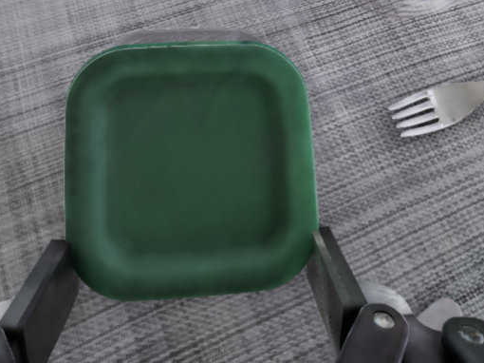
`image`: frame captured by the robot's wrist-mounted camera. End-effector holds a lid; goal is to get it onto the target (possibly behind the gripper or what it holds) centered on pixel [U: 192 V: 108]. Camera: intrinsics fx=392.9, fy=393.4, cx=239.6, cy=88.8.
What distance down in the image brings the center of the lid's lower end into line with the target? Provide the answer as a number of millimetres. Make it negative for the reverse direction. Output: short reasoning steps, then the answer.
Leading end at (192, 161), target at (192, 108)
Gap along the axis ≈ 22.2 mm
Pushed straight on, it lands at (194, 171)
Its miss has a component of 62.9 px down in the image
Scale that way ≈ 2.27 px/mm
Offset = 62.9 / 2.27 = 27.7 mm
Final answer: -27.7
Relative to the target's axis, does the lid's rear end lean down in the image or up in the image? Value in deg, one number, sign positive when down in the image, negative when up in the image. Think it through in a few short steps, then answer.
Leading end at (192, 161)
10 mm back along its center line: (191, 163)
If it were straight, that would be at (191, 156)
The difference has a component of 6.8 px down in the image
At about 2.92 px/mm, that's 6.8 / 2.92 = 2.3 mm
Its rear end leans asin(2.3 / 10) = 13° that way, so its leading end points up in the image
Final answer: 13
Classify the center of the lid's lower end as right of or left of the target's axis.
right
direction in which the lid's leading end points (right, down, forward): [-0.08, 0.13, 0.99]
